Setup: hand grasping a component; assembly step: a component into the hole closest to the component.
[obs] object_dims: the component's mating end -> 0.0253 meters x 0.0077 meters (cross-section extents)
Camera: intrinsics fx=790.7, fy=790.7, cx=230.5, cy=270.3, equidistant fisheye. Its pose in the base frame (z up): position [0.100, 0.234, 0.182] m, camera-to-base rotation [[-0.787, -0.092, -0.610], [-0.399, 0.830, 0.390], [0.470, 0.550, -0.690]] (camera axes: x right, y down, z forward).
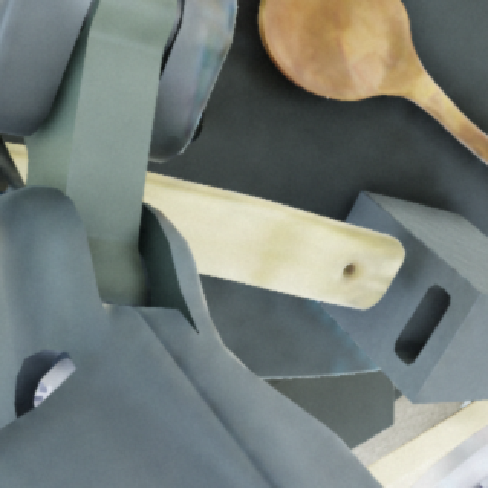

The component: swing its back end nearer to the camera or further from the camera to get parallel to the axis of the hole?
Nearer
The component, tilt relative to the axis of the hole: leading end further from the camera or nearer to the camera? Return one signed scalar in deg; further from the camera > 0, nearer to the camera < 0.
-3.9
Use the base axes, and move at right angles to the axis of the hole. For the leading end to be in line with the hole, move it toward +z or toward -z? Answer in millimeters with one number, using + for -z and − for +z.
-9.7
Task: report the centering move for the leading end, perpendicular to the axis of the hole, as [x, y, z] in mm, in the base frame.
[0.0, 10.6, 9.7]
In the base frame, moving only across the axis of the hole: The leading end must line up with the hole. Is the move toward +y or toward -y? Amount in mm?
10.6 mm +y
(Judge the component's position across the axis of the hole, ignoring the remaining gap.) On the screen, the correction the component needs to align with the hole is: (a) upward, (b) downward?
(b) downward
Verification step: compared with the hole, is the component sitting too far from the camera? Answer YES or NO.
YES
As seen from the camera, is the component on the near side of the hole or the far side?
far
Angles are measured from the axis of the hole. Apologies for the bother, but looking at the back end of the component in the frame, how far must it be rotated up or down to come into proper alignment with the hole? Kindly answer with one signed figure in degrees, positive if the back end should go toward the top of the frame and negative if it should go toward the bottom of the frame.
-3.5°
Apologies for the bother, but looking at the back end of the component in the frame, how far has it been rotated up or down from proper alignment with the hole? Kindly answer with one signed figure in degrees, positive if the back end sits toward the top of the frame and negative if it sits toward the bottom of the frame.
+3.5°
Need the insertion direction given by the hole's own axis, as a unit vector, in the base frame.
[-1.00, 0.00, 0.00]
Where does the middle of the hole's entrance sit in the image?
(421,324)
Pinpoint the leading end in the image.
(388,276)
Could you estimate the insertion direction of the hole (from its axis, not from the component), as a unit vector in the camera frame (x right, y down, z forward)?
[0.79, 0.09, 0.61]
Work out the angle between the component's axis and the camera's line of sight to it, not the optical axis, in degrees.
45.2
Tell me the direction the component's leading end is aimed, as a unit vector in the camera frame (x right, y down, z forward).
[0.82, 0.15, 0.55]
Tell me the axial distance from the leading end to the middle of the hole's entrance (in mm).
15.1
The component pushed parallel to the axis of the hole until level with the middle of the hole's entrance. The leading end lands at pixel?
(419,280)
